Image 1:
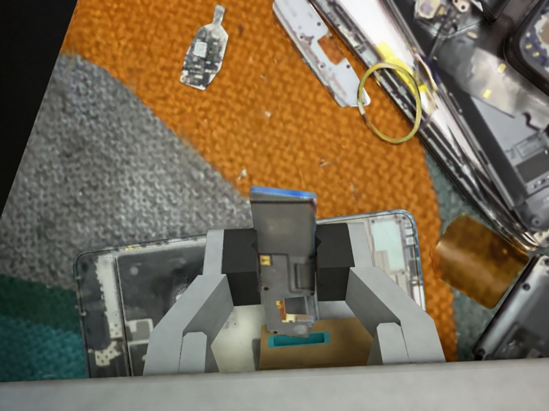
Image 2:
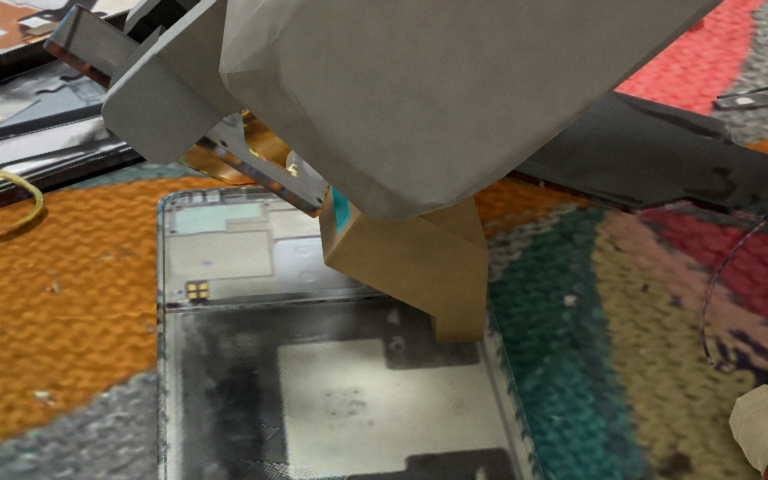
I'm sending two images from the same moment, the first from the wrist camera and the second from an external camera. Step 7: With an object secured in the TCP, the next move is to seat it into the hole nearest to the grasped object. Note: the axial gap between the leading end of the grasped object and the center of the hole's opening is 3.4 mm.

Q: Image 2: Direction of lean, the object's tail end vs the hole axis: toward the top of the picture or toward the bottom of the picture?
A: Up

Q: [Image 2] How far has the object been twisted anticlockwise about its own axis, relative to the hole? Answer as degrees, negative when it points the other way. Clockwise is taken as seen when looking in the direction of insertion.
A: -5

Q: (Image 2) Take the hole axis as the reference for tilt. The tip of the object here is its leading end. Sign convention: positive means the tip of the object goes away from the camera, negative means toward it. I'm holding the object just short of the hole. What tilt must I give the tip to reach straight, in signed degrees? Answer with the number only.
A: 3

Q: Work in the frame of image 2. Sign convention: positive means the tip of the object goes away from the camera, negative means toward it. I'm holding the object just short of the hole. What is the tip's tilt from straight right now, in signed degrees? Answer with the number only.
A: -3

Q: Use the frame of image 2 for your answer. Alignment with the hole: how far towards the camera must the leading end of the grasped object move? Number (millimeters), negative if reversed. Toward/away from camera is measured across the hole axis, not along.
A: -2.6

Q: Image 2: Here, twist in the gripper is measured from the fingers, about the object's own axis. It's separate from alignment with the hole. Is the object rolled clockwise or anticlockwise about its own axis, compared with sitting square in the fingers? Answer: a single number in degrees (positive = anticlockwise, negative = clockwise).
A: -7

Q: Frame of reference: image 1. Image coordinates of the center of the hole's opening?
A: (298, 339)

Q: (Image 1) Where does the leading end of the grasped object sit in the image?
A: (289, 334)

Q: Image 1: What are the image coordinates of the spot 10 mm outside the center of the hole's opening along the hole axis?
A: (295, 321)

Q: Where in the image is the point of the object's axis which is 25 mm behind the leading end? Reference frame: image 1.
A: (288, 289)

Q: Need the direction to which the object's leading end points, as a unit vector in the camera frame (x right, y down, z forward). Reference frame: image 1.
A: [0.04, 0.77, 0.63]

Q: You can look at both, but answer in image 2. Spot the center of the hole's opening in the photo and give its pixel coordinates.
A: (339, 197)

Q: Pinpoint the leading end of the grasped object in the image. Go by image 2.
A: (327, 198)

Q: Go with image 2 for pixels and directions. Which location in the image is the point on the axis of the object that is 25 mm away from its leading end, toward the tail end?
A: (230, 135)

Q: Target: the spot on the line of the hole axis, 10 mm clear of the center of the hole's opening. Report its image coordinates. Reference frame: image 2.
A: (300, 178)

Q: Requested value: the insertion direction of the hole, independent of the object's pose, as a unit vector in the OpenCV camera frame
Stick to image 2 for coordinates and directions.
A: [0.83, 0.40, 0.38]

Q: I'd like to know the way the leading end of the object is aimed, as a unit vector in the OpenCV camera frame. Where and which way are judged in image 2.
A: [0.79, 0.52, 0.33]

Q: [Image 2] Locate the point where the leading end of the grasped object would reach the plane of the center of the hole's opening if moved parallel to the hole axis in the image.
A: (340, 205)

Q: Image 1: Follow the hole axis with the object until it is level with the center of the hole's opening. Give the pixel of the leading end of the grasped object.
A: (290, 340)
